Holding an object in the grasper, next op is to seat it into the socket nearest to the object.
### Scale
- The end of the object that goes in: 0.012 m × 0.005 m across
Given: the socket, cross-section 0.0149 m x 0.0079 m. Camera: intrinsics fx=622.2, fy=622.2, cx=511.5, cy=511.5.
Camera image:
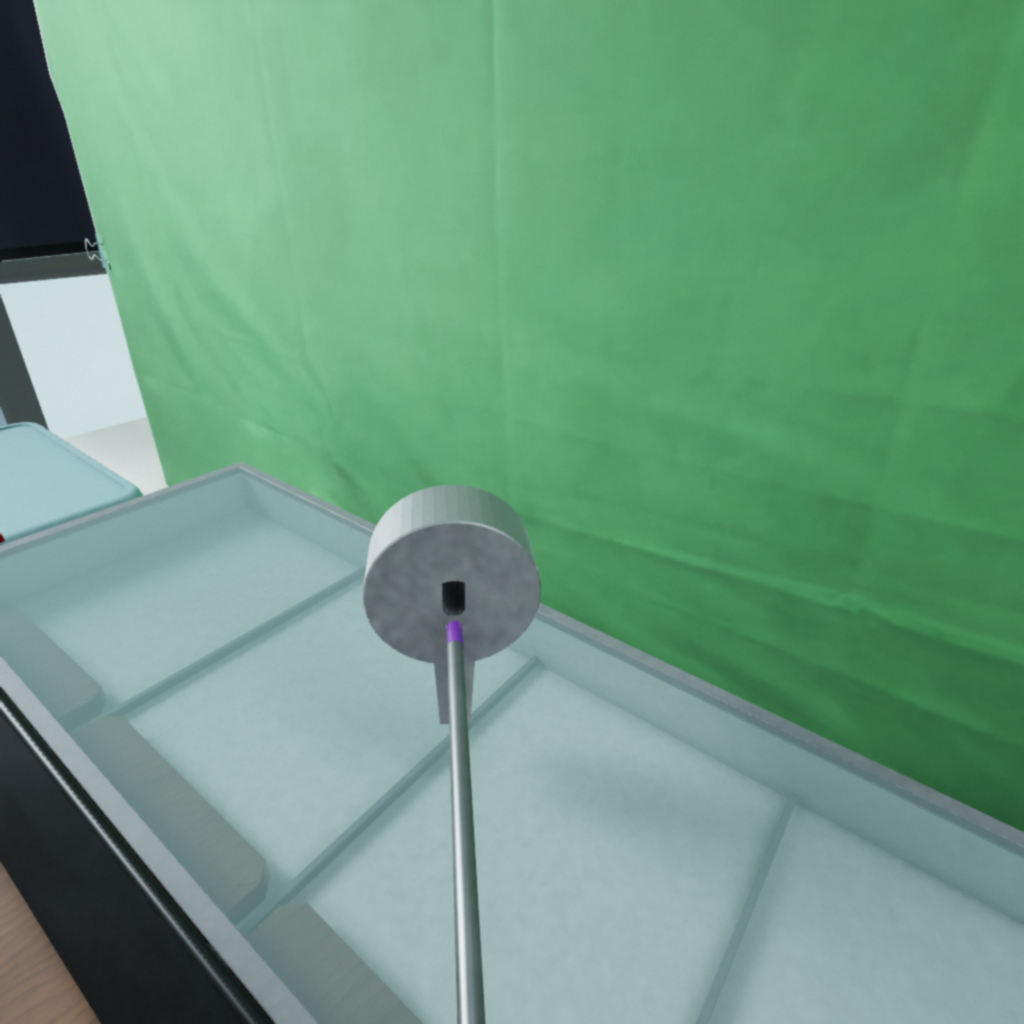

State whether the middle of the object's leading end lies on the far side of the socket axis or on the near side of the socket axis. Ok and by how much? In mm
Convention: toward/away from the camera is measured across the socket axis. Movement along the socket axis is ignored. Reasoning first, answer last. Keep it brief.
Leading end at (455, 633), socket at (453, 598)
Gap along the axis ≈ 12.2 mm
Pushed straight in, it lands at (454, 610)
Its miss has a component of 12.2 px to the far side
Scale that way ≈ 2.26 px/mm
Offset = 12.2 / 2.26 = 5.4 mm
Answer: 5.4 mm to the far side
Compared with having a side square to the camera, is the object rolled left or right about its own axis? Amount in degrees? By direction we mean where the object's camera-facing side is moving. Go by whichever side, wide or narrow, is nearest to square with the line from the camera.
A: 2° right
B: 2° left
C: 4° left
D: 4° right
C
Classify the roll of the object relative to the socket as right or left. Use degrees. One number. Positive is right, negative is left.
-5
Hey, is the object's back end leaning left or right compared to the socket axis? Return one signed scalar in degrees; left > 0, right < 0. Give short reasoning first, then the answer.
Leading end at (455, 633)
50 mm back along its center line: (460, 756)
If it were straight, that would be at (462, 755)
The difference has a component of 2.0 px left
At about 3.74 px/mm, that's 2.0 / 3.74 = 0.5 mm
Its back end leans asin(0.5 / 50) = 1° that way, so its leading end points right
Answer: 1
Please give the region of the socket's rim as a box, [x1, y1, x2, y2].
[442, 581, 465, 615]
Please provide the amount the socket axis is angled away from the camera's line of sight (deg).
37
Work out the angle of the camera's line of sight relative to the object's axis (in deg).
41
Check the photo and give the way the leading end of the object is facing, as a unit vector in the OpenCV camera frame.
[-0.11, -0.49, 0.86]
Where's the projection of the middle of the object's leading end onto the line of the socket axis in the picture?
(455, 620)
